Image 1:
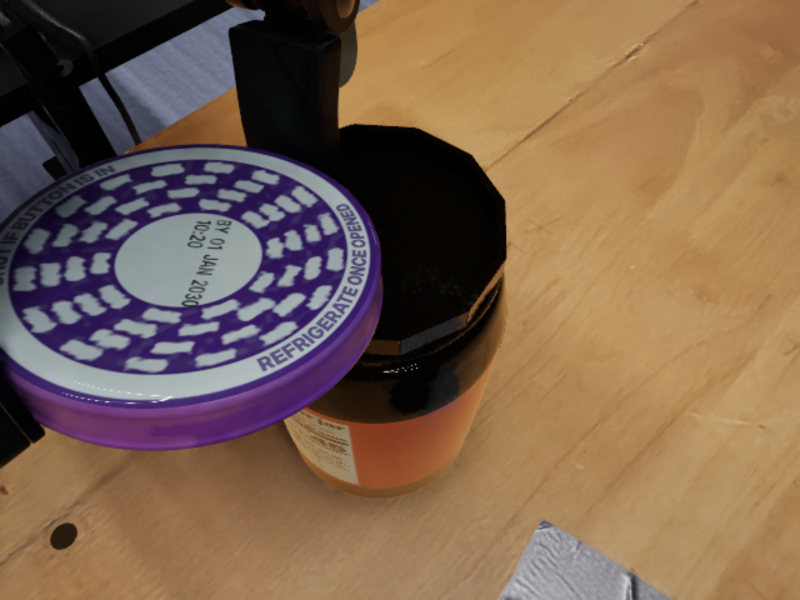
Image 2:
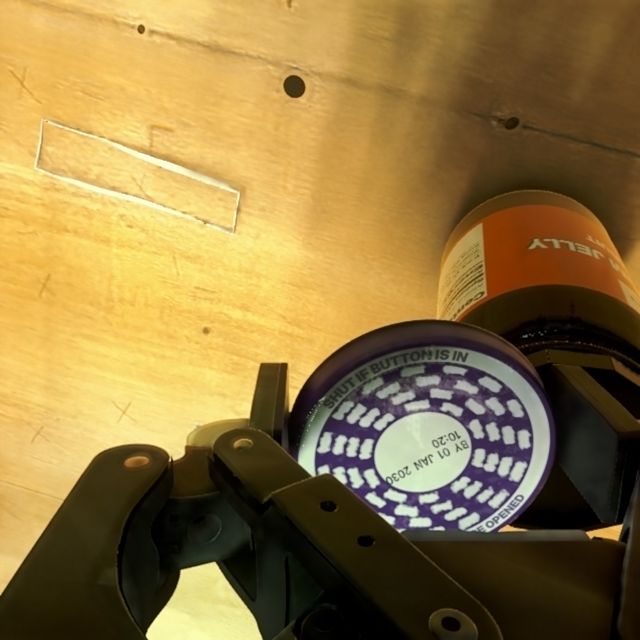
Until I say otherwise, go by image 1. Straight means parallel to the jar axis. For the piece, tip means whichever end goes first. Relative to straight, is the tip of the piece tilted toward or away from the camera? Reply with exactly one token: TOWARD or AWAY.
TOWARD

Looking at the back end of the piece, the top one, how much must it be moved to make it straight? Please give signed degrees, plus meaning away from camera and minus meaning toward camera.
-12°

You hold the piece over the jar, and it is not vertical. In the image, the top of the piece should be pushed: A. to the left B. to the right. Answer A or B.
A

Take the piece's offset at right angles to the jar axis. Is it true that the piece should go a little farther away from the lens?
Yes

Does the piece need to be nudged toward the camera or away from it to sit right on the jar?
Away from it

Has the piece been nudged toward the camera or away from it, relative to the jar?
Toward it

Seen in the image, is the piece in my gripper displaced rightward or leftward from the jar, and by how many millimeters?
Leftward, 36.8 mm
